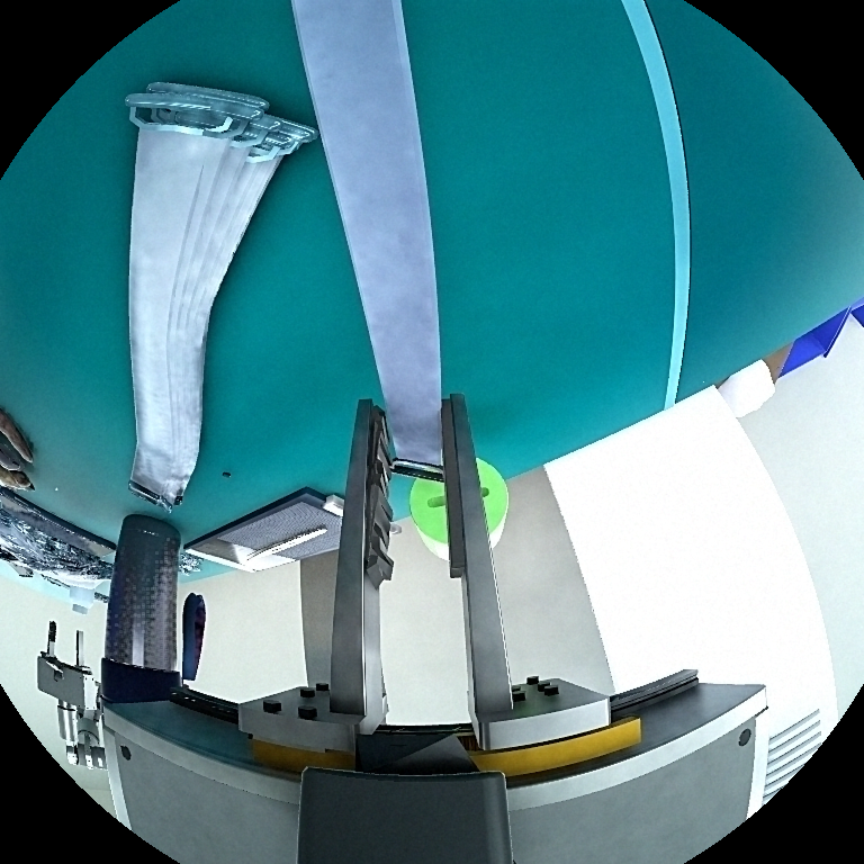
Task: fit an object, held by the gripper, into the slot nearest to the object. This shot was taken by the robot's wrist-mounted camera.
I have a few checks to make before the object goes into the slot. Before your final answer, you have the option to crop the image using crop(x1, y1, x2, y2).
crop(290, 250, 600, 560)
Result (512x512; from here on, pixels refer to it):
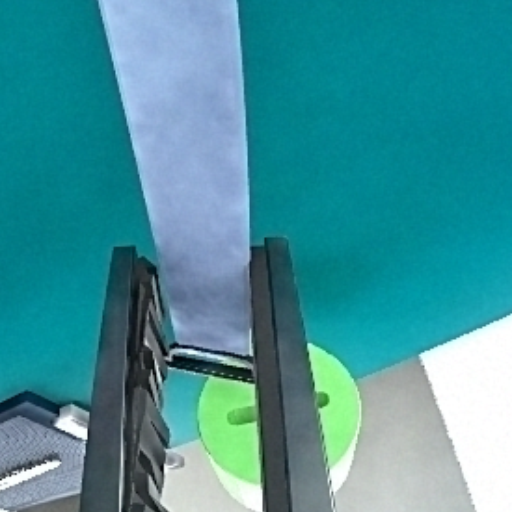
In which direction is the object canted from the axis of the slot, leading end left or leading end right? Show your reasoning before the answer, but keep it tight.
Leading end at (214, 374)
50 mm back along its center line: (181, 235)
If it were straight, that would be at (171, 234)
The difference has a component of 9.7 px right
At about 6.06 px/mm, that's 9.7 / 6.06 = 1.6 mm
Its rear end leans asin(1.6 / 50) = 2° that way, so its leading end points left
=> Left
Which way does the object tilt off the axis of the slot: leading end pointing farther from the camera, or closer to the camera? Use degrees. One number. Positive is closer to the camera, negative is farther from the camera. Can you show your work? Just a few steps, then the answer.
If it were straight, the object would be seen about 29° from end-on
It's seen about 28° from end-on
Its rear end leans 29 - 28 = 1° closer to the camera, so its leading end points farther from the camera
=> -1
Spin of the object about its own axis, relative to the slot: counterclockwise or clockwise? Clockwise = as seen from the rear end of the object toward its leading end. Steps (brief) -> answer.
Across its leading end, its midline runs from (161, 364) to (269, 384)
Matched to the slot, that would run from (158, 384) to (269, 364)
So it's rolled about 23° clockwise
=> Clockwise
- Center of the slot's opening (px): (278, 408)
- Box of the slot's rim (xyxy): [227, 391, 328, 425]
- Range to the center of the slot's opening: 15.7 cm
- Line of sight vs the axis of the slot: 24°
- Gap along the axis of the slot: 24.7 mm
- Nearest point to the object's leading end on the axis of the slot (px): (273, 366)
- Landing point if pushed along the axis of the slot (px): (227, 415)
